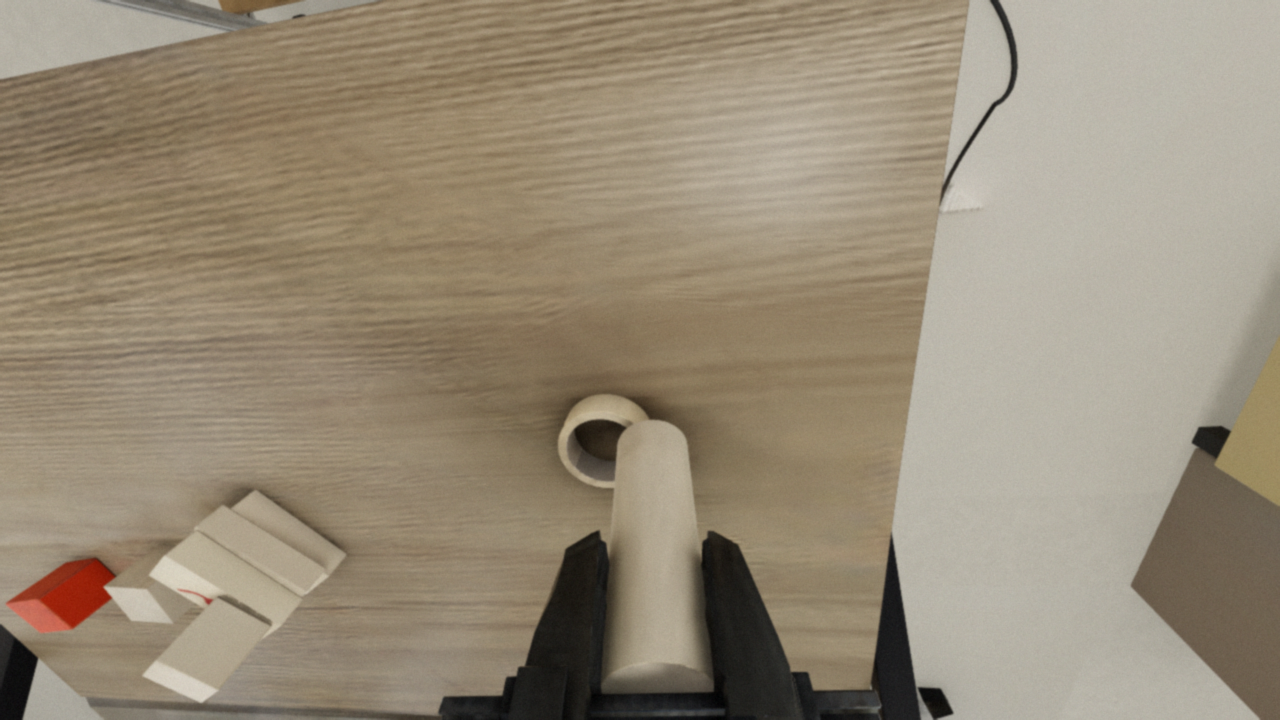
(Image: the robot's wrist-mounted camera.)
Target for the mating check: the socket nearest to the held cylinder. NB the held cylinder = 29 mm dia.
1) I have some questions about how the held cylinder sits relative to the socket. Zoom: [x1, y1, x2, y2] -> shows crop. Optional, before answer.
[420, 230, 910, 720]
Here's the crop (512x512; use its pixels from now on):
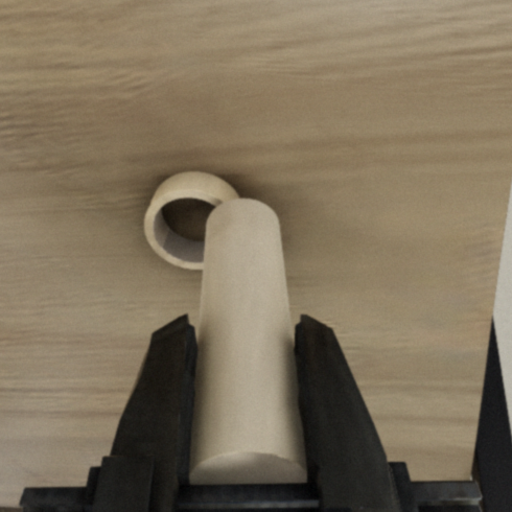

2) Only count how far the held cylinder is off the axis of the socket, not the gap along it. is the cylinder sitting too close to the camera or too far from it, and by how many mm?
too close to the camera, 10 mm

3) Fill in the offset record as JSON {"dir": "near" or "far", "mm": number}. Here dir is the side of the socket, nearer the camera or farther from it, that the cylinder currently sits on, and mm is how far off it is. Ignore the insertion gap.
{"dir": "near", "mm": 10}

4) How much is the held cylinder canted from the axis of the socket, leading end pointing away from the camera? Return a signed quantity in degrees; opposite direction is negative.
-3.5

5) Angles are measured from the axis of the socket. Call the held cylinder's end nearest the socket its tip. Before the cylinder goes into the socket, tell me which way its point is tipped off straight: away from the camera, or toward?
Toward

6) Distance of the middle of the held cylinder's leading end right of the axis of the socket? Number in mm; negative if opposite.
20

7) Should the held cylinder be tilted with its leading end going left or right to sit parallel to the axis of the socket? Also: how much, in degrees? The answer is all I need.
6.5° right

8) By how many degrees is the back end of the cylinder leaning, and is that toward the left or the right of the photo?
6.5°, toward the right.

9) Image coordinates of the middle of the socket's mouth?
(192, 231)

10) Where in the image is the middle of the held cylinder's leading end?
(242, 226)

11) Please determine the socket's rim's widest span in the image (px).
80

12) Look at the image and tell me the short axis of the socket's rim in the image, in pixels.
63

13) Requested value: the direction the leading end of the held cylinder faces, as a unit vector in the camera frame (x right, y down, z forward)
[0.01, -0.51, 0.86]

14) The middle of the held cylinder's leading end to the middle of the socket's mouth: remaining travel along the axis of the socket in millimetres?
3 mm

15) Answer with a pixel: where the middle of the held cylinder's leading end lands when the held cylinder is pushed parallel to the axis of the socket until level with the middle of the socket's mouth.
(243, 223)

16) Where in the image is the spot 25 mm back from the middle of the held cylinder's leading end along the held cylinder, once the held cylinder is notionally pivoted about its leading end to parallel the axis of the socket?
(236, 269)
